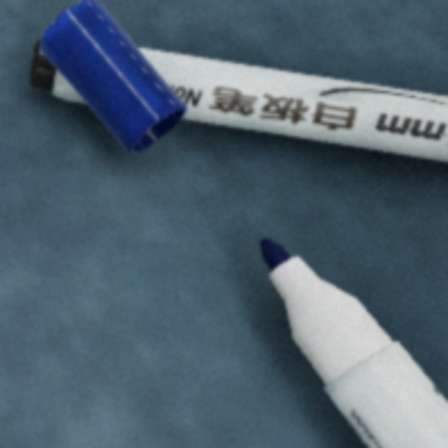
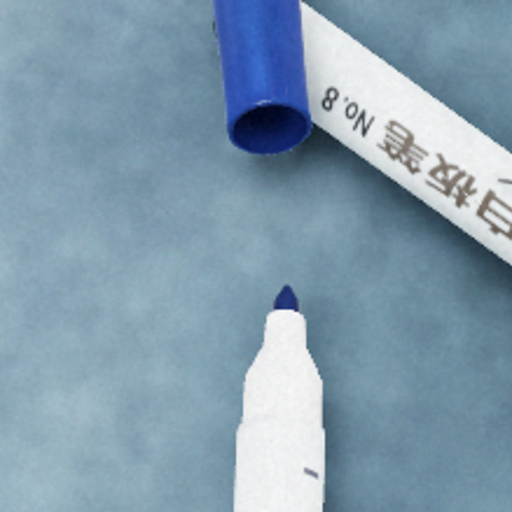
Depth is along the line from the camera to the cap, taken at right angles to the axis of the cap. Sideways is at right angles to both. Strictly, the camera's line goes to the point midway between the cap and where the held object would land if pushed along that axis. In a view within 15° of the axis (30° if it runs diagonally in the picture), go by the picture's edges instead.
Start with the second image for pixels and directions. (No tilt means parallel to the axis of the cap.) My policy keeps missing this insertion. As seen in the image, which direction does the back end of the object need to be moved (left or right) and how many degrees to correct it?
Right, 8 degrees
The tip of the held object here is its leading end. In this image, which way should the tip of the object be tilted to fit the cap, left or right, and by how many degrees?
Left, 8 degrees
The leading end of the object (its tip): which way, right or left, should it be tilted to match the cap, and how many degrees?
Left, 8°
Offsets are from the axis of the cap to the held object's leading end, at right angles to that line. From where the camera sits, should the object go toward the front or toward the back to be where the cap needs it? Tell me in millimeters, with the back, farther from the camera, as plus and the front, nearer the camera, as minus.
+3.1 mm
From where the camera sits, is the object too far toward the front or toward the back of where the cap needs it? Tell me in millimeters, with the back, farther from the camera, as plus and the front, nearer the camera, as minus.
-3.1 mm
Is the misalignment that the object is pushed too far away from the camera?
No
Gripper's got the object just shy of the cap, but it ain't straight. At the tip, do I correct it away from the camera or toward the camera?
Toward
